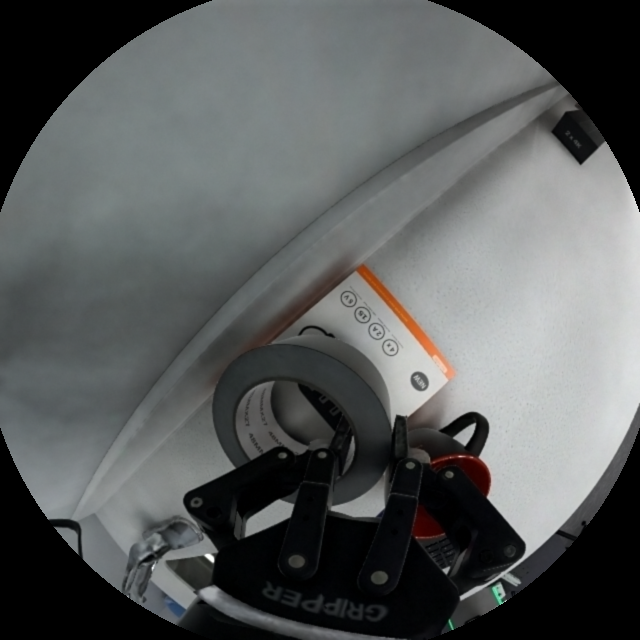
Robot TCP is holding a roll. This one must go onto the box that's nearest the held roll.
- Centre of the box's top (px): [324, 393]
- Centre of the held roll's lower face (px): [314, 408]
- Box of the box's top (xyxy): [209, 262, 456, 494]
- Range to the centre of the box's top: 19.6 cm
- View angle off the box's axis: 14.6 deg
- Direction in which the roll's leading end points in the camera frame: [0.26, -0.05, 0.96]
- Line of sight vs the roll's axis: 29.3 deg

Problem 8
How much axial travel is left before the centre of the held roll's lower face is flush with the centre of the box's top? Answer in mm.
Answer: Unclear from nearly end-on: about 2 to 23 mm. A side view would settle it.
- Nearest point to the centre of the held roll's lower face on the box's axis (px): [321, 396]
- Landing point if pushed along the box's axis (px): [317, 403]
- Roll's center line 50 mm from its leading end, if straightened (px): [298, 430]

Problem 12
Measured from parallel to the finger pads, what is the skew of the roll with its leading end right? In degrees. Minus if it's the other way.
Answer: -1.6

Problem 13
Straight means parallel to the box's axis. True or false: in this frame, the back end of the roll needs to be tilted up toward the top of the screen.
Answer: True

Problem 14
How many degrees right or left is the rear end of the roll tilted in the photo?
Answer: 6.2° left.

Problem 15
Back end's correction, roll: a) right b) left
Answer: a

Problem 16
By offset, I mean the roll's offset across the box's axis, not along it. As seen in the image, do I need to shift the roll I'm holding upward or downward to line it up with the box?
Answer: upward
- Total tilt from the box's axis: 10.4 deg
